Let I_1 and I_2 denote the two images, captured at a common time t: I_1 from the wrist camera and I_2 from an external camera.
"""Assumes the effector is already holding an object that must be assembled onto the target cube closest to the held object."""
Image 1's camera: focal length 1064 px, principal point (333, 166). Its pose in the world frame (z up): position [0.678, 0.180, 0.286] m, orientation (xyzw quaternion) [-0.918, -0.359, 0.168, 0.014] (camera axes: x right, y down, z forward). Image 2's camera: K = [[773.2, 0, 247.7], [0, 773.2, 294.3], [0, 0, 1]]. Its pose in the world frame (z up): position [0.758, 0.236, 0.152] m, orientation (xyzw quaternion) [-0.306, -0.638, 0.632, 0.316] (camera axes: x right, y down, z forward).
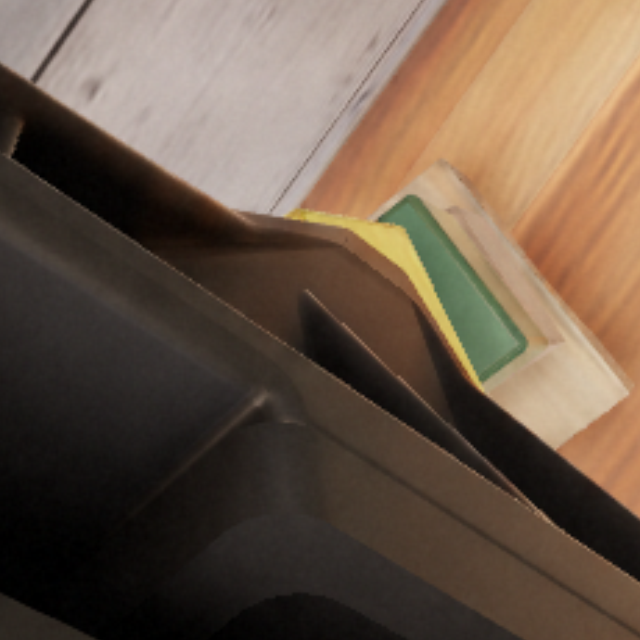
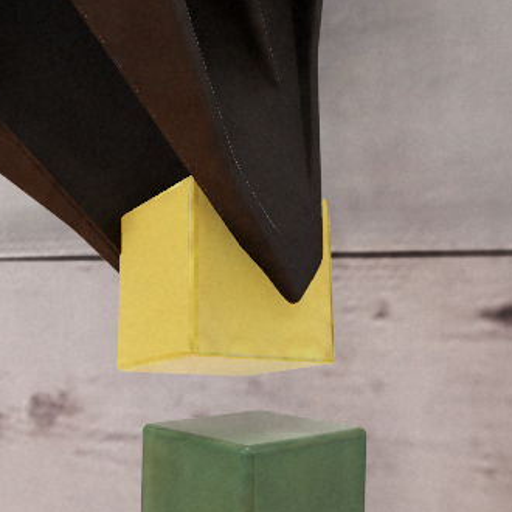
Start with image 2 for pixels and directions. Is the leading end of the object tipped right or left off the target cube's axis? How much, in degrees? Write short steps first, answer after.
Leading end at (223, 367)
20 mm back along its center line: (222, 258)
If it were straight, that would be at (225, 255)
The difference has a component of 3.5 px left
At about 5.52 px/mm, that's 3.5 / 5.52 = 0.6 mm
Its tail end leans asin(0.6 / 20) = 2° that way, so its leading end points right
Answer: right, 2 deg
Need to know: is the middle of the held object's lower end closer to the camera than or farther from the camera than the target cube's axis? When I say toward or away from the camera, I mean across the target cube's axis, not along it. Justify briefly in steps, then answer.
Image 2: leading end at (223, 367), target cube at (254, 425)
Image 1: leading end at (366, 360), target cube at (395, 322)
Let g be the gap along the axis, d the offset away from image 2's camera, and s the offset to the right in image 2
s ≈ -5.6 mm
In image 2 it looks 10.0 mm out along the axis: 0.99 g + 0.17 d = 10.0
In image 1 it looks 4.1 mm out along the axis: 0.24 g + 0.97 d - 0.06 s = 4.1
Solving: g = 9.9 mm, d = 1.4 mm
Answer: farther
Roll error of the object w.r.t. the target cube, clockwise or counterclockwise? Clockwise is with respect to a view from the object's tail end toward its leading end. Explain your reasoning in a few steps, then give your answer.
Across its leading end, its midline runs from (150, 364) to (289, 370)
Matched to the target cube, that would run from (157, 363) to (281, 371)
So it's rolled about 9° clockwise
Answer: clockwise
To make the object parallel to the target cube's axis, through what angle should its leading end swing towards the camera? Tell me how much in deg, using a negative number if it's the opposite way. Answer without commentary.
-11
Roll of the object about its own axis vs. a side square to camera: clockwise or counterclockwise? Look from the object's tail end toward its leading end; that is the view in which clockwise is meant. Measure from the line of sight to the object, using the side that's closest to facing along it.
counterclockwise
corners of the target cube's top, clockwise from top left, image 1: (270, 300), (411, 188), (531, 346), (380, 461)
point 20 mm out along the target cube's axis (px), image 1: (359, 321)
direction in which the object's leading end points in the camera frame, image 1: [0.48, 0.12, 0.87]
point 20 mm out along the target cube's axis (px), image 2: (256, 312)
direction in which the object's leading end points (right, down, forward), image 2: [0.02, 0.98, -0.19]
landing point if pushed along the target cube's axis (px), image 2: (222, 423)
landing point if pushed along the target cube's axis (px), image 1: (384, 359)
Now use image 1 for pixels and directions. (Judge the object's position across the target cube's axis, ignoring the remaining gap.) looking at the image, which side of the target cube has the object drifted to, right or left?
left
